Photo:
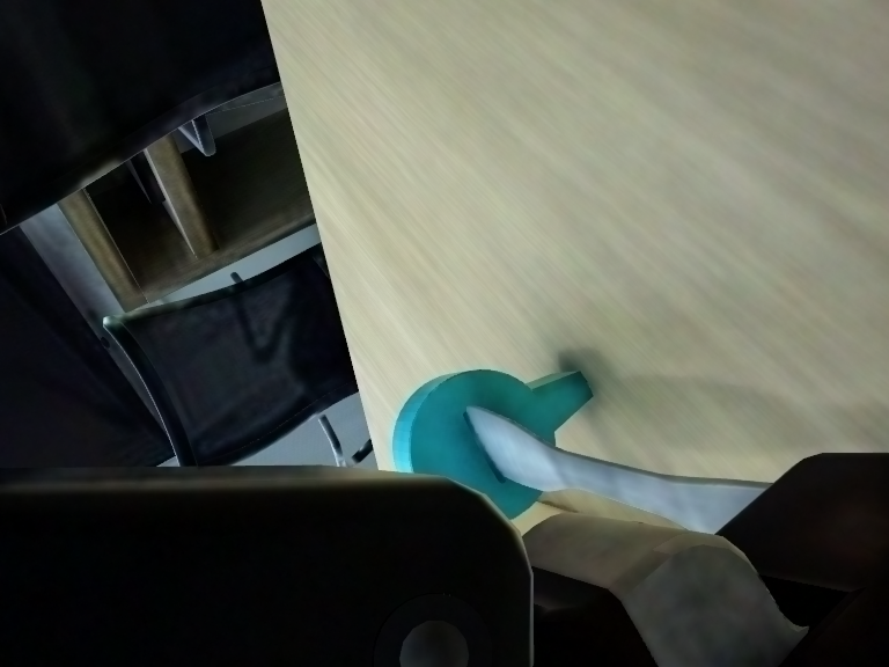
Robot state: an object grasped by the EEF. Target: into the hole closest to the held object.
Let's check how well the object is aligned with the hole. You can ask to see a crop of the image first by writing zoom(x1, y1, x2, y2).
zoom(380, 330, 590, 540)
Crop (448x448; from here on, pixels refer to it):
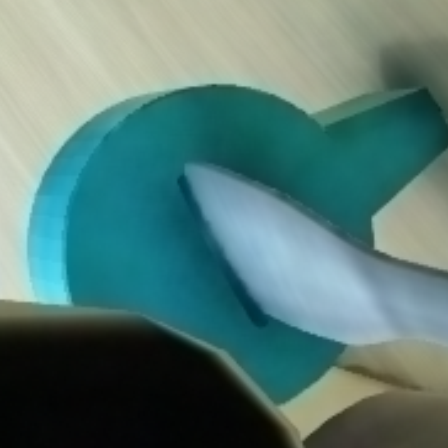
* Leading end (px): (214, 230)
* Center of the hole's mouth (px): (223, 251)
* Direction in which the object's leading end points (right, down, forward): [-0.27, 0.04, 0.96]
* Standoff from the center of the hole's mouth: 0.3 cm
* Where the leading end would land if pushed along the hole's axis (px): (207, 229)
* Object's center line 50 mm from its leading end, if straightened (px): (369, 248)
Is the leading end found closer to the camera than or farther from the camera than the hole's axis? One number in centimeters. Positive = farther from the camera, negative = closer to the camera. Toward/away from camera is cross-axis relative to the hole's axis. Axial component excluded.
-0.3
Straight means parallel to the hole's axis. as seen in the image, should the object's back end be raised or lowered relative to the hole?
it should be raised.
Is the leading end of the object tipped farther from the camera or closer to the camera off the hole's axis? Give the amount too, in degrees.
0 degrees
